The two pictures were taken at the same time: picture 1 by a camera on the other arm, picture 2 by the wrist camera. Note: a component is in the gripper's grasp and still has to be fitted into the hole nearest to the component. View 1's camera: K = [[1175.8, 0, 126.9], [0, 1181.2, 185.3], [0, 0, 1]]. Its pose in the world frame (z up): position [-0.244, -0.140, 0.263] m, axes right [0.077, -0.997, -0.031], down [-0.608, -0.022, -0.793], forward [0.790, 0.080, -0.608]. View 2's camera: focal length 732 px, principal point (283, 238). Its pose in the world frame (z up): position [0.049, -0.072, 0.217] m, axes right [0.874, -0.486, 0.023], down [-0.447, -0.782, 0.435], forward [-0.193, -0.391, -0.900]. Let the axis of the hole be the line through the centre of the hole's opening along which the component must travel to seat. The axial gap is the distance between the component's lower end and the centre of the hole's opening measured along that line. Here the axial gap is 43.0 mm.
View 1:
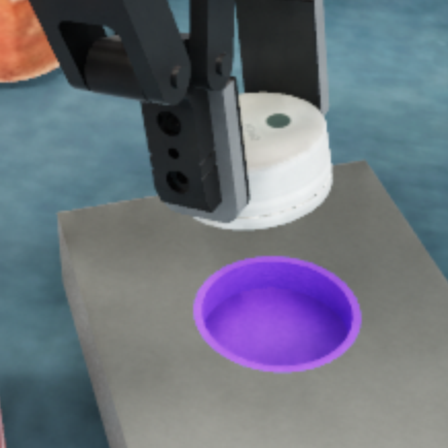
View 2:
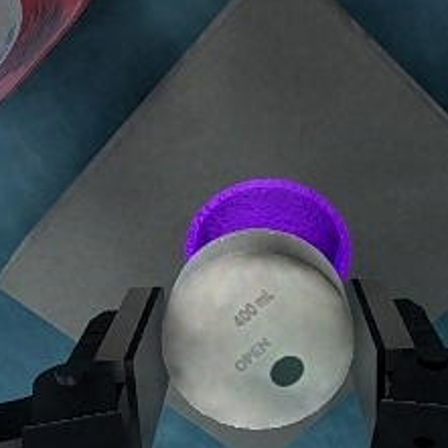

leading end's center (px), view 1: (254, 186)
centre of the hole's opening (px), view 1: (276, 311)
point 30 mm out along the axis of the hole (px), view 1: (281, 229)
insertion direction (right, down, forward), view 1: [0.03, 0.79, 0.61]
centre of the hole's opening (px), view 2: (267, 256)
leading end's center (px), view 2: (258, 313)
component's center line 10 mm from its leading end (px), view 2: (258, 330)
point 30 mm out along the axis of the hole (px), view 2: (268, 311)
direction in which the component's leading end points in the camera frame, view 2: [-0.03, -0.28, 0.96]
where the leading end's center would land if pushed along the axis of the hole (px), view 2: (259, 232)
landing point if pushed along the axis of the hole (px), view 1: (249, 306)
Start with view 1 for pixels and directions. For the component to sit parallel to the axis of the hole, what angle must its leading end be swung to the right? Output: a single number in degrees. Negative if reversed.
-8.4
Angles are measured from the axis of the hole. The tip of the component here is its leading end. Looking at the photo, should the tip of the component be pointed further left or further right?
It should be pointed further left.
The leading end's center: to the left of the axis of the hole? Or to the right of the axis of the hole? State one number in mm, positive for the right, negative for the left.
-7.8
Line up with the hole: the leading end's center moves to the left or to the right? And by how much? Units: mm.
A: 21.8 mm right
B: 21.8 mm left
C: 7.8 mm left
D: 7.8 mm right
D
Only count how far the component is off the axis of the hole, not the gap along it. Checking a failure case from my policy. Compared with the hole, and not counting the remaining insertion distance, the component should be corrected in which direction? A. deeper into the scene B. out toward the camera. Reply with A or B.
B
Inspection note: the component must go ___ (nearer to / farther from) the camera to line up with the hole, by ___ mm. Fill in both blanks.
Nearer to, 1.3 mm
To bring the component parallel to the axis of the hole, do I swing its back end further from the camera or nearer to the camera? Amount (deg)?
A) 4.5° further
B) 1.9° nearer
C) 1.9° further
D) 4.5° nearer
D
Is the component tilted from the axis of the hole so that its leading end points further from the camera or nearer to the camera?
nearer
